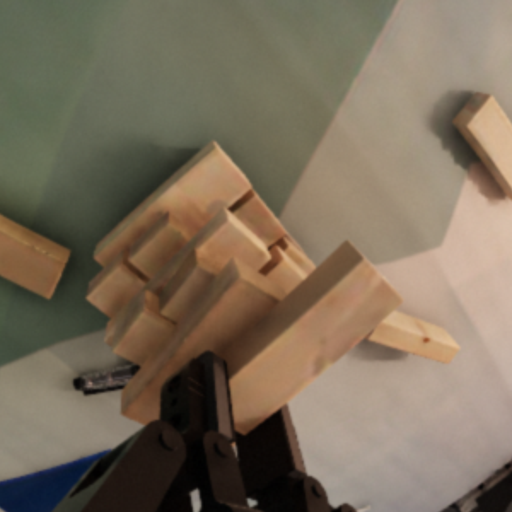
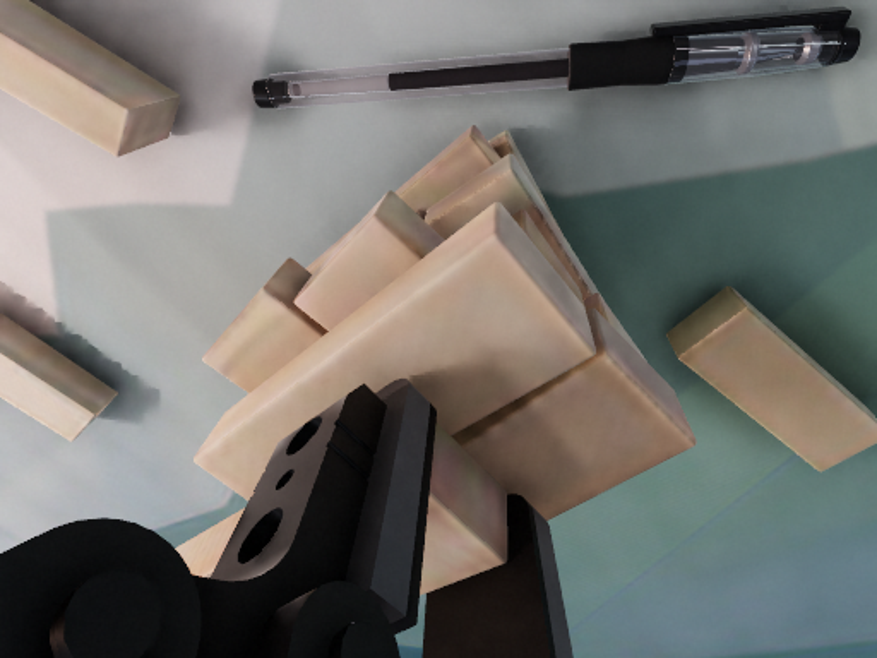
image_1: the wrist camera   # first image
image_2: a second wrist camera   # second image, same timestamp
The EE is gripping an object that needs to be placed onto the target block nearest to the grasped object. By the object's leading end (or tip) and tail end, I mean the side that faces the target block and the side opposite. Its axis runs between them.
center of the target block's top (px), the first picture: (261, 396)
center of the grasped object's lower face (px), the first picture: (288, 332)
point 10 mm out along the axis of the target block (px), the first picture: (266, 414)
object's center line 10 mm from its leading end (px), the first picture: (295, 350)
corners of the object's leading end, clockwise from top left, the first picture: (190, 380), (346, 237), (387, 279), (238, 409)
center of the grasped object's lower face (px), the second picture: (320, 523)
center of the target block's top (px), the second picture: (367, 415)
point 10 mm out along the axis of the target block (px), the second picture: (352, 459)
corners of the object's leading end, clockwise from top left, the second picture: (168, 550), (420, 403), (508, 490), (252, 605)
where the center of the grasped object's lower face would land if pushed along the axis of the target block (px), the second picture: (322, 519)
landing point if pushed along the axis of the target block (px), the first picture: (287, 331)

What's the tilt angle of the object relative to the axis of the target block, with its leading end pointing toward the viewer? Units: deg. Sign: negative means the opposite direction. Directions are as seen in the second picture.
-0.5

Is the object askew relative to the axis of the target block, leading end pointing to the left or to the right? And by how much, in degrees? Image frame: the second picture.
left, 0.1 degrees

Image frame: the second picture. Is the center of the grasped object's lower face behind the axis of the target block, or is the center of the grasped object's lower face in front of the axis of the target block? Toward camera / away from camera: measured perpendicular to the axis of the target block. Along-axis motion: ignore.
behind

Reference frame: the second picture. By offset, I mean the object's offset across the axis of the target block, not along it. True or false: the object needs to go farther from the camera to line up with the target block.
False

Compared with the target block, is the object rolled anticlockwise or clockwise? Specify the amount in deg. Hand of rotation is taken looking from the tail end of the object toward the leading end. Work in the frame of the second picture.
clockwise, 1.6 degrees
